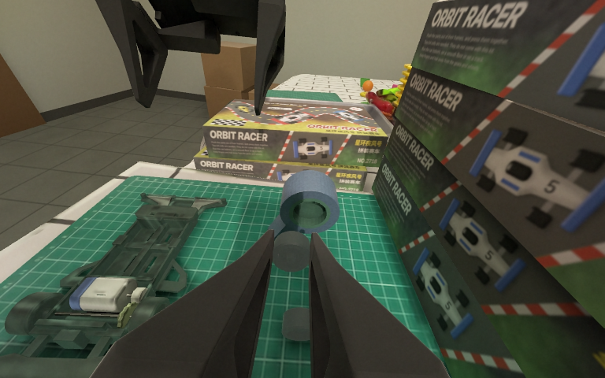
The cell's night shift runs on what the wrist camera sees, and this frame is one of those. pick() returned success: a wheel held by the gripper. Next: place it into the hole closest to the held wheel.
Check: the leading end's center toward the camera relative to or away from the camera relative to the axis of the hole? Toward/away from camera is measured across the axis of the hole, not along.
toward
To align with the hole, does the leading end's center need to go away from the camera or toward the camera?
away
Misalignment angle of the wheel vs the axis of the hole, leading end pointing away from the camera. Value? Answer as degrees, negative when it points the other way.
11
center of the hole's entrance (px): [309, 214]
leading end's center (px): [292, 244]
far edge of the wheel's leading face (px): [292, 258]
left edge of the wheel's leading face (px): [273, 244]
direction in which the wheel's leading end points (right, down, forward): [0.01, -0.44, 0.90]
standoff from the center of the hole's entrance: 29 mm
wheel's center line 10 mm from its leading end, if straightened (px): [291, 259]
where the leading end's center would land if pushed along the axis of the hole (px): [294, 210]
